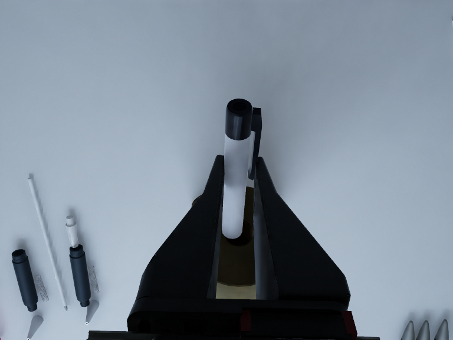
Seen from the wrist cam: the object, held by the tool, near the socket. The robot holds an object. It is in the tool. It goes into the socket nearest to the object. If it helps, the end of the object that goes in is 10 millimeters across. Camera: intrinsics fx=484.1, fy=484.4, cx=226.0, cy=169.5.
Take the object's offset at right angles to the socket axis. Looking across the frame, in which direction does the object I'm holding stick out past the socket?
To the left.
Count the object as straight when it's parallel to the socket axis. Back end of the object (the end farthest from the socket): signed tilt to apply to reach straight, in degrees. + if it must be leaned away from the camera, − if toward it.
-7.9°
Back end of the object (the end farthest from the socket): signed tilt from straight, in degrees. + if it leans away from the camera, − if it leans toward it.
7.9°
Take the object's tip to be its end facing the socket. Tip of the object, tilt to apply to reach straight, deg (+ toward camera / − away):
-7.9°
